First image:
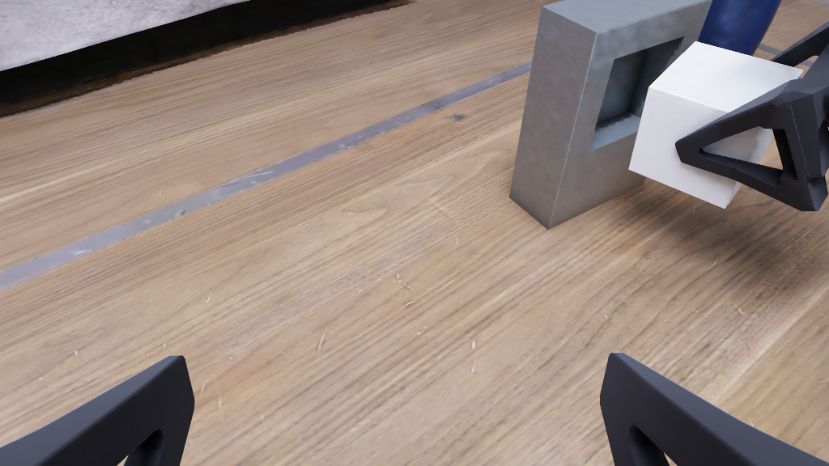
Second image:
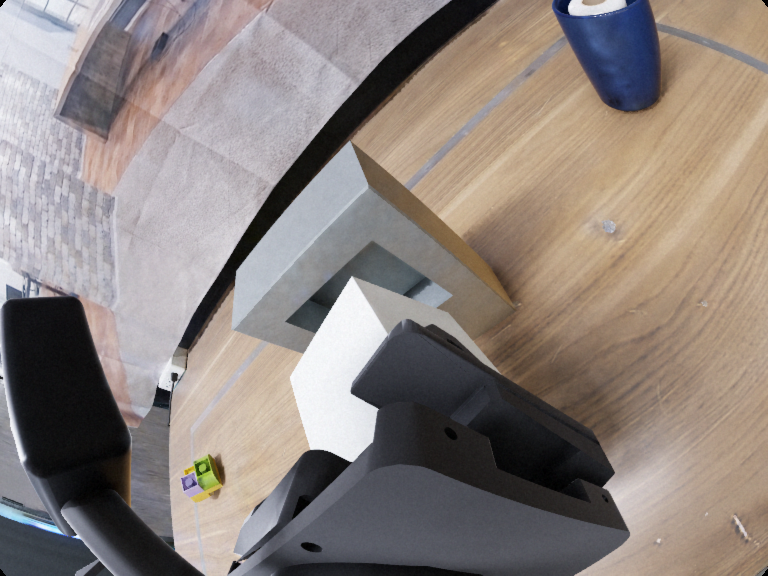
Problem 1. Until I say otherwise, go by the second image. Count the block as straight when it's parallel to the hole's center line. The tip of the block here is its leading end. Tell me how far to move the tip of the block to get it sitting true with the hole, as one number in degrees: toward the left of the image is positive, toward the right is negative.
-11°

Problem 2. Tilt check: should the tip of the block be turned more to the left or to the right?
right

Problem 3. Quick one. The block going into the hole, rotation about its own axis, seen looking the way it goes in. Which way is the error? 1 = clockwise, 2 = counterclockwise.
2

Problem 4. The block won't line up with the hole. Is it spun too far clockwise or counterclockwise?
It's spun 8° too far counterclockwise.

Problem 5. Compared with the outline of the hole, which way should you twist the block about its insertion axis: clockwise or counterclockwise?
Twist it clockwise.

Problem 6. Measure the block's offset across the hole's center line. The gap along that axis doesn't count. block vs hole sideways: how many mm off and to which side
5.2 mm, left

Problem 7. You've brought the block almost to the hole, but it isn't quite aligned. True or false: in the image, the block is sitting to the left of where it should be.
True

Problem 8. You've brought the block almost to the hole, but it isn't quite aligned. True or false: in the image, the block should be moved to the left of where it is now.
False

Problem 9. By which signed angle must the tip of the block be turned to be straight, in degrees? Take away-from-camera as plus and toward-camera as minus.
-10°
